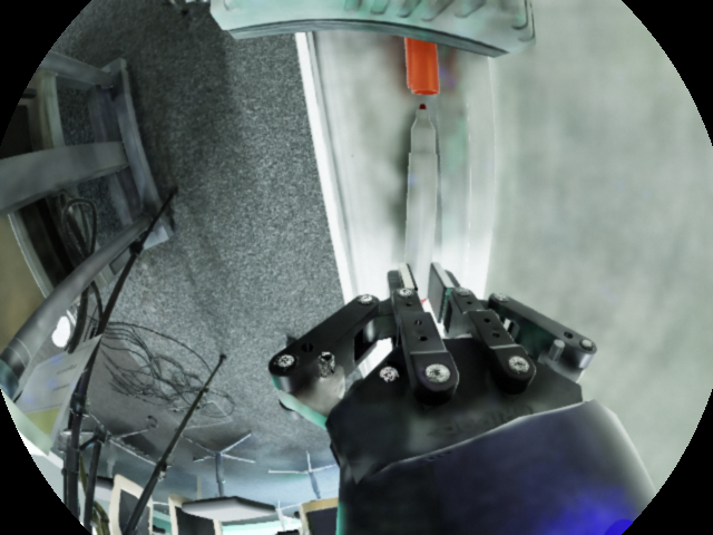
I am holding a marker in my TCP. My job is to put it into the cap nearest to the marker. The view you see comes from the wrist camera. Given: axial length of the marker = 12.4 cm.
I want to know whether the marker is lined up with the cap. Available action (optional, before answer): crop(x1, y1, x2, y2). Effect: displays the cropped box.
crop(350, 60, 470, 180)
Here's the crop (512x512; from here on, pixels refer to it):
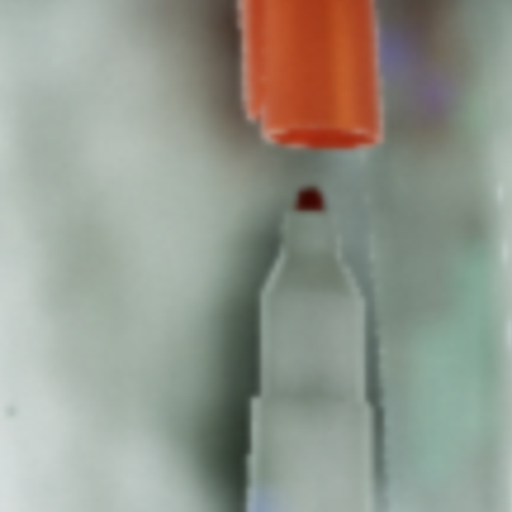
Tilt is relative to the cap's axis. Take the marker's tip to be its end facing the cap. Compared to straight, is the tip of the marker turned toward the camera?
No
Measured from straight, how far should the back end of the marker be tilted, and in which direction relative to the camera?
8°, away from the camera
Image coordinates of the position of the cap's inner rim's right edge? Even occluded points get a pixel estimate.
[376, 140]
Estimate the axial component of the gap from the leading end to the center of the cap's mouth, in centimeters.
0.7 cm
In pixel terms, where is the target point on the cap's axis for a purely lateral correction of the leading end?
[324, 186]
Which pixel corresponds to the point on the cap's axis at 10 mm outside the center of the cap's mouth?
[324, 209]
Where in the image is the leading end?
[309, 188]
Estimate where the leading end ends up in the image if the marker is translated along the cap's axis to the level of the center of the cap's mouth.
[308, 141]
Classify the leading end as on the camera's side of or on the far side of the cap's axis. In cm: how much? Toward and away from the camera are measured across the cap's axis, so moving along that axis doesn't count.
Can't tell exactly from this view: somewhere between 1.0 cm to the camera's side and 0.5 cm to the far side. A closer look or another angle would help.
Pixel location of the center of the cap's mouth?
[322, 138]
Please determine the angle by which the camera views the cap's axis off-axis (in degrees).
79 degrees
